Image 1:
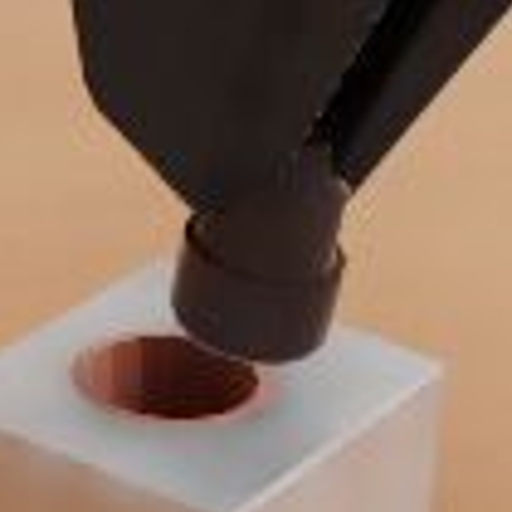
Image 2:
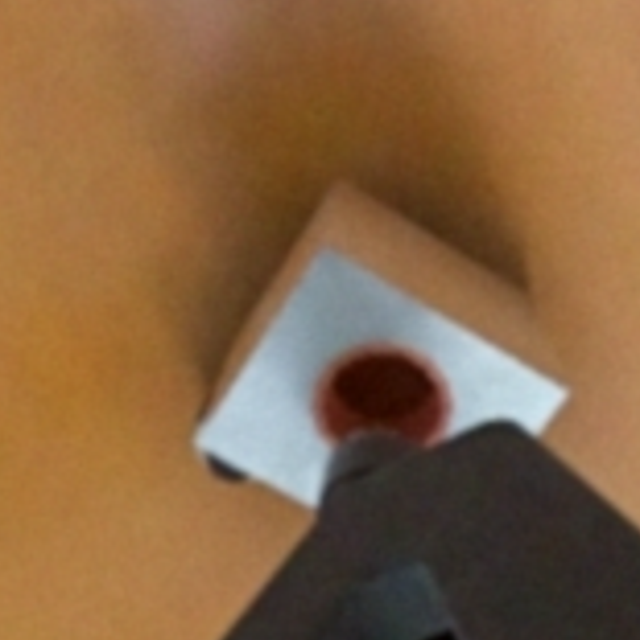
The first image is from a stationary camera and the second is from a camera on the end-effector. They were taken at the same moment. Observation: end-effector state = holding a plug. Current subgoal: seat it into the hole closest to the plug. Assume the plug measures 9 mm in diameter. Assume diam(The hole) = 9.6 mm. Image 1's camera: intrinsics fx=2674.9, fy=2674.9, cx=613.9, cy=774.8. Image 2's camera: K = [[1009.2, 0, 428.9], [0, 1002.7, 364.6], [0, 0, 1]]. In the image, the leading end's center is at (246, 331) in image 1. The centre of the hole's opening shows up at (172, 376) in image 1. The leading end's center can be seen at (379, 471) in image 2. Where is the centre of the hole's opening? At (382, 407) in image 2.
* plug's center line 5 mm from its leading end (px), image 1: (263, 254)
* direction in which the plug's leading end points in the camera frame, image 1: [-0.27, 0.76, 0.59]
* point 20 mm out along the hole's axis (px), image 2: (378, 542)
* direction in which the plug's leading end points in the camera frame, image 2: [0.00, -0.51, 0.86]
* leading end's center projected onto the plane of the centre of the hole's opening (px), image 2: (380, 451)
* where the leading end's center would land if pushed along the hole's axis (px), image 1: (243, 383)

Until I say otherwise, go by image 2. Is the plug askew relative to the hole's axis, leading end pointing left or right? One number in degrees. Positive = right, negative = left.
1.3

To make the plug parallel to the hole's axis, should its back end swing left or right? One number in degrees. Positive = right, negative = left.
1.3

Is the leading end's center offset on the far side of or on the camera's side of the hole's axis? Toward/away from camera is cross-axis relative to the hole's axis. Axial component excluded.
far side

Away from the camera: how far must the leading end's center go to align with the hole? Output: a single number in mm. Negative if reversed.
-4.0

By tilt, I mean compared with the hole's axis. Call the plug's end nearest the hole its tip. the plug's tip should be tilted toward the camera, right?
no

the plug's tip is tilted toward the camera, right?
yes
